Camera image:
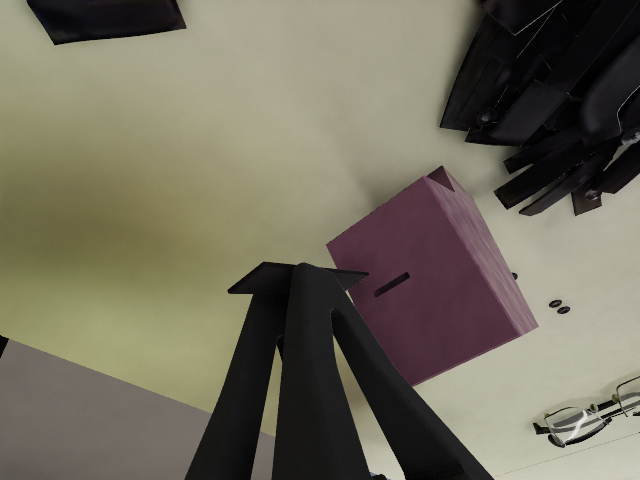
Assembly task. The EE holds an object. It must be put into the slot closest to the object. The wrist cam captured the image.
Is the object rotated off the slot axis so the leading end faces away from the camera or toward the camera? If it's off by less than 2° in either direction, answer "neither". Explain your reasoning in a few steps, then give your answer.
If it were straight, the object would be seen about 29° from end-on
It's seen about 29° from end-on
Its back end leans 29 - 29 = 0°
Final answer: neither

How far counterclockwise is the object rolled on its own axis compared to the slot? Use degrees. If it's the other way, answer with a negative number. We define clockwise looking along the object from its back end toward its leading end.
2

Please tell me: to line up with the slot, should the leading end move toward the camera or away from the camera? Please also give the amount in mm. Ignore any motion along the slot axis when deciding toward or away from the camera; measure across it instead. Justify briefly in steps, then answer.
Leading end at (353, 283), slot at (391, 284)
Gap along the axis ≈ 8.6 mm
Pushed straight in, it lands at (364, 283)
Its miss has a component of 26.5 px away from the camera
Scale that way ≈ 2.39 px/mm
Offset = 26.5 / 2.39 = 11.1 mm
Final answer: Toward, 11.1 mm

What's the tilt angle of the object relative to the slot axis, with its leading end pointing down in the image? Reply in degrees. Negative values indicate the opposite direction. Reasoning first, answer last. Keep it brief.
Leading end at (353, 283)
50 mm back along its center line: (265, 279)
If it were straight, that would be at (266, 283)
The difference has a component of 4.4 px up in the image
At about 3.62 px/mm, that's 4.4 / 3.62 = 1.2 mm
Its back end leans asin(1.2 / 50) = 1° that way, so its leading end points down in the image
Final answer: 1

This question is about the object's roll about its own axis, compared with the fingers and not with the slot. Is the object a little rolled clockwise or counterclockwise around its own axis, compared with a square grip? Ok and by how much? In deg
Counterclockwise, 6°
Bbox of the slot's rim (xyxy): [373, 272, 409, 296]
